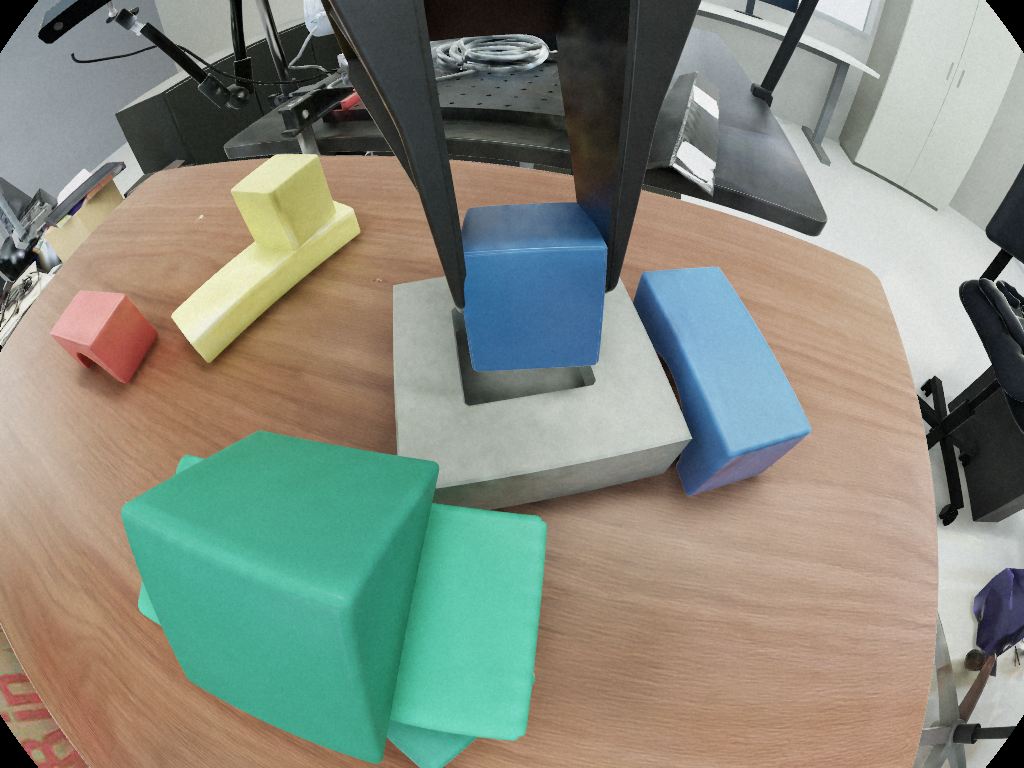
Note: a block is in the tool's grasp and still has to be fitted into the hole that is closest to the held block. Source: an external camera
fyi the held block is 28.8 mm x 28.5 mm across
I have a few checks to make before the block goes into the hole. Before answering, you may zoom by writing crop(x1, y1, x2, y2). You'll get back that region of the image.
crop(350, 160, 710, 520)
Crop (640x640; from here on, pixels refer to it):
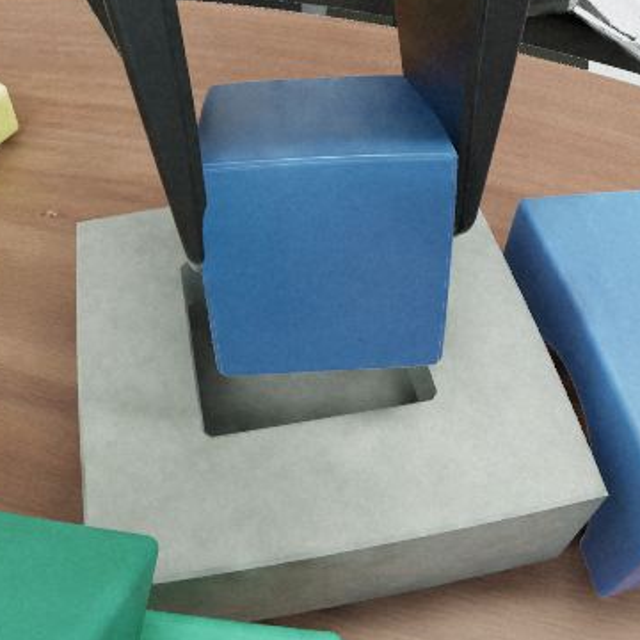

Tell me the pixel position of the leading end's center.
(324, 308)

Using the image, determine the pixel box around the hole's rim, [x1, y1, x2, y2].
[179, 233, 439, 438]

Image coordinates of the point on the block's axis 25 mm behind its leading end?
(318, 143)

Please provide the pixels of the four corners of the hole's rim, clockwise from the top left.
(179, 262), (380, 233), (439, 399), (202, 438)

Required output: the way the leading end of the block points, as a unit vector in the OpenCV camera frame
[0.06, 0.74, 0.67]

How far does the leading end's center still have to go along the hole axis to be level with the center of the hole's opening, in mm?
5 mm

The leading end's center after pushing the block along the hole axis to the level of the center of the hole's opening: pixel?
(323, 332)

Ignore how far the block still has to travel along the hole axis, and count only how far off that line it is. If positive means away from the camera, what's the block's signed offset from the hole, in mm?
-1 mm

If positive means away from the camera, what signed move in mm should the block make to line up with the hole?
+1 mm

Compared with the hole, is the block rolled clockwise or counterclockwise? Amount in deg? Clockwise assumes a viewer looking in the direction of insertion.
Clockwise, 9°

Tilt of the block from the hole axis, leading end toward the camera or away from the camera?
Toward

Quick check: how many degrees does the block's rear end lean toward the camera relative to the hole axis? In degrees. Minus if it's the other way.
-15

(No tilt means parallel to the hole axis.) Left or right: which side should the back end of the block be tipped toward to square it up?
Right

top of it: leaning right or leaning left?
left

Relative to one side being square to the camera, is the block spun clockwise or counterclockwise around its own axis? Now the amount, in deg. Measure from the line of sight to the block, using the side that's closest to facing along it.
Counterclockwise, 2°

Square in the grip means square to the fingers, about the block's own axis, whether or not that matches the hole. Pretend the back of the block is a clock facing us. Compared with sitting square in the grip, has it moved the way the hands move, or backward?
It has moved the way the hands move, 8°.

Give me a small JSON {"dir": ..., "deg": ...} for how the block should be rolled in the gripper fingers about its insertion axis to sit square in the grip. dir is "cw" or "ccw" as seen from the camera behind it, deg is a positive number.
{"dir": "ccw", "deg": 8}

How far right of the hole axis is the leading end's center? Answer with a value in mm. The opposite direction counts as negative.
3

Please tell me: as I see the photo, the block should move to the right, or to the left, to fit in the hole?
To the left
